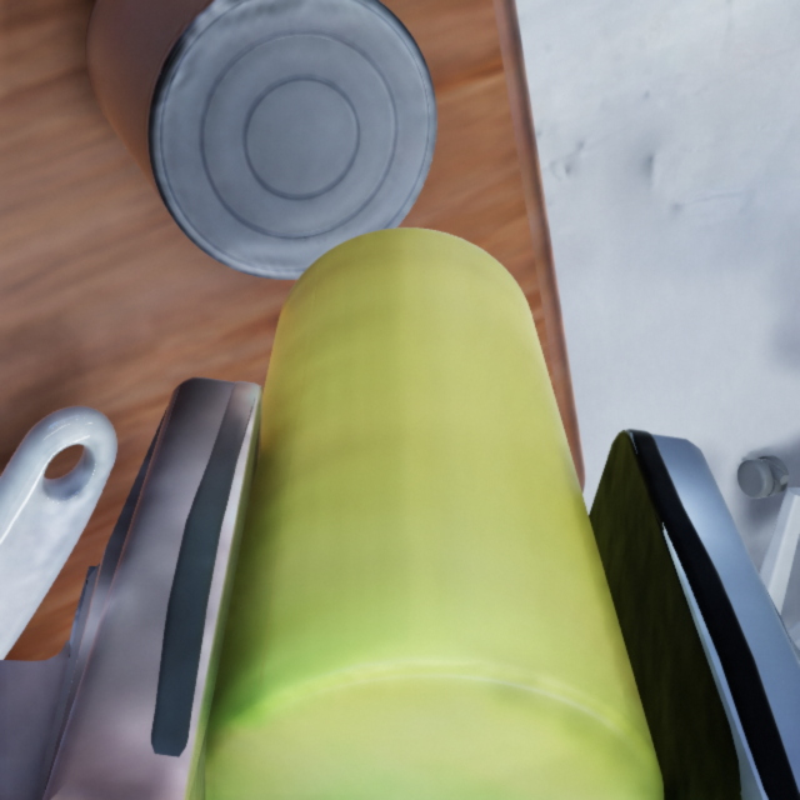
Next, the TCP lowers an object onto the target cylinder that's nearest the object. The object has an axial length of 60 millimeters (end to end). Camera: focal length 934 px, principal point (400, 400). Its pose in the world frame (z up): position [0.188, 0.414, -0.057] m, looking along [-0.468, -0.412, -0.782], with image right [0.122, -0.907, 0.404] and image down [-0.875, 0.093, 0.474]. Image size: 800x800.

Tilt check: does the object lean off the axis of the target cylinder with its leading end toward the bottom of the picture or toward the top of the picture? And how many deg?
up, 1°
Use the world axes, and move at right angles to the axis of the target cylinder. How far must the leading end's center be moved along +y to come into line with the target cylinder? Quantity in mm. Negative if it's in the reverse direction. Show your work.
Move right ≈ 2.0 mm, along [0.13, -0.99, 0.00]
Move toward the bottom of the picture ≈ -13.1 mm, along [-0.99, -0.13, 0.00]
y: 2.0 × -0.99 + -13.1 × -0.13 = -0.3 mm
Answer: -0.3
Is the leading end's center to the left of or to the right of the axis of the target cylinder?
left
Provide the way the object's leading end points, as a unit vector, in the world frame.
[0.08, -0.39, -0.92]
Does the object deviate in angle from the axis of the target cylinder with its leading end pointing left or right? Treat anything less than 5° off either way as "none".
right
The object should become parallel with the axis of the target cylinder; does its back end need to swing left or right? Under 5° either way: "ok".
right
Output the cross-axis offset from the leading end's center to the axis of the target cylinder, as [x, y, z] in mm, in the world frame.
[13.2, -0.3, 0.0]
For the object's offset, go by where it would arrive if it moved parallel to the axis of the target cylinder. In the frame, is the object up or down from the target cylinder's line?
It's down from the line in the frame.
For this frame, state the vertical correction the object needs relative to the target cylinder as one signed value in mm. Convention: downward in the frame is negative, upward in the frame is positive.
+13.1 mm
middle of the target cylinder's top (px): (302, 139)
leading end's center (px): (405, 345)
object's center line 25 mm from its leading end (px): (410, 478)
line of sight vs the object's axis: 29°
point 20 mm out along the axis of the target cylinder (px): (353, 180)
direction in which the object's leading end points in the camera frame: [-0.01, -0.54, 0.84]
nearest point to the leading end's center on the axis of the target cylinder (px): (423, 235)
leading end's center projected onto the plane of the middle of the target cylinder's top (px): (294, 228)
